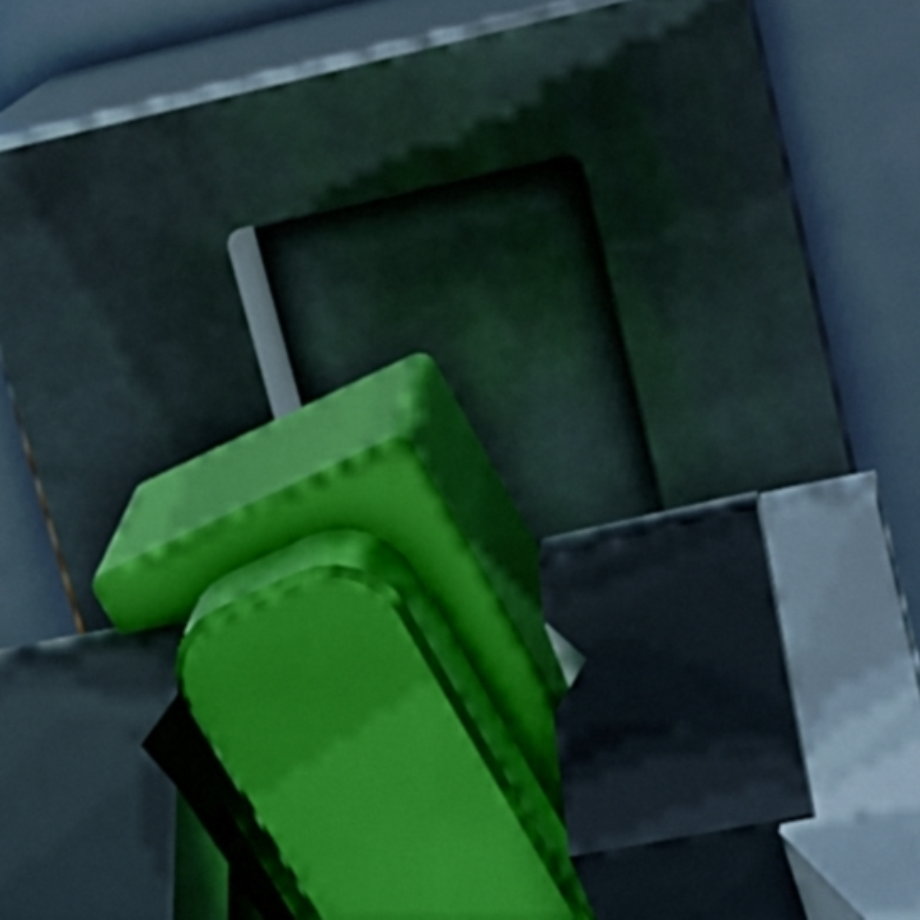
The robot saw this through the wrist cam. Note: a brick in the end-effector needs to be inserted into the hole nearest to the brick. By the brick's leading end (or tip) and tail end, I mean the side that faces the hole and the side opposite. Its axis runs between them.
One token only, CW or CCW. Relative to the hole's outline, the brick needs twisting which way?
CW
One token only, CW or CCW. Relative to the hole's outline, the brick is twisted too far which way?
CCW
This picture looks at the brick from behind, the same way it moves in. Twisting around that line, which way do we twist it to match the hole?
Clockwise.
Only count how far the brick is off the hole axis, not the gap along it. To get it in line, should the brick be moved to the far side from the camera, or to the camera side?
To the camera side, 1.9 mm.
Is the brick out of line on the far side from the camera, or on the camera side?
On the far side from the camera, 1.9 mm.
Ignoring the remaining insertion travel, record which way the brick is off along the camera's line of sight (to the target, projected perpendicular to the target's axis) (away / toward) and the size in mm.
Away, 1.9 mm
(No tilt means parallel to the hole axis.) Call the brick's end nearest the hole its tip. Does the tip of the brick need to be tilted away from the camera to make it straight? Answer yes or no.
yes
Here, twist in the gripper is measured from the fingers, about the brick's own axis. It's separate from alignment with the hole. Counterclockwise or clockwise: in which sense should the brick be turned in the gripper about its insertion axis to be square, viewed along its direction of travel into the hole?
Clockwise
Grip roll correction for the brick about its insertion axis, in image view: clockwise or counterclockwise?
clockwise
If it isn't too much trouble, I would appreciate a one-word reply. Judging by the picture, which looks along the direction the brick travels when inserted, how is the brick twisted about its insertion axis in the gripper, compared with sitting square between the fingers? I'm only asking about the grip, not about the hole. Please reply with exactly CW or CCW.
CCW
